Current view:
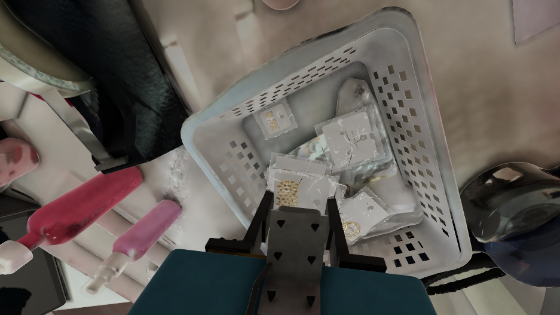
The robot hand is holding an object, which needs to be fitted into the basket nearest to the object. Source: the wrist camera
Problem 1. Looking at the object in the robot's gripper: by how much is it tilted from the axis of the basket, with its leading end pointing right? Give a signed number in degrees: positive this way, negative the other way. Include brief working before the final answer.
Leading end at (303, 201)
10 mm back along its center line: (302, 208)
If it were straight, that would be at (302, 208)
The difference has a component of 0.1 px left
At about 1.17 px/mm, that's 0.1 / 1.17 = 0.1 mm
Its back end leans asin(0.1 / 10) = 1° that way, so its leading end points right
So: 1
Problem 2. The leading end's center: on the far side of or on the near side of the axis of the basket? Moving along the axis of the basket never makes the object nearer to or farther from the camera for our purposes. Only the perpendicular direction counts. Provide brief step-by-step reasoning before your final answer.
Leading end at (303, 201), basket at (336, 202)
Gap along the axis ≈ 6.2 mm
Pushed straight in, it lands at (303, 197)
Its miss has a component of 4.3 px to the near side
Scale that way ≈ 0.91 px/mm
Offset = 4.3 / 0.91 = 4.7 mm
So: Near side
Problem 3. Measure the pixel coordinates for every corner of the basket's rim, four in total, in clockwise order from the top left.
(185, 132), (404, 13), (465, 261), (302, 297)
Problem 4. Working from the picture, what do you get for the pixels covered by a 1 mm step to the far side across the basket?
0.9
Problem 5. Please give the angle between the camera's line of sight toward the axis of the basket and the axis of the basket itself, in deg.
35
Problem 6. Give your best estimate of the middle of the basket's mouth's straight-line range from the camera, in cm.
21.3 cm
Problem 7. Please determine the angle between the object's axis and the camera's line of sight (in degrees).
35
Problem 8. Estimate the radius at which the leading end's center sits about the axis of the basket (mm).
30.6
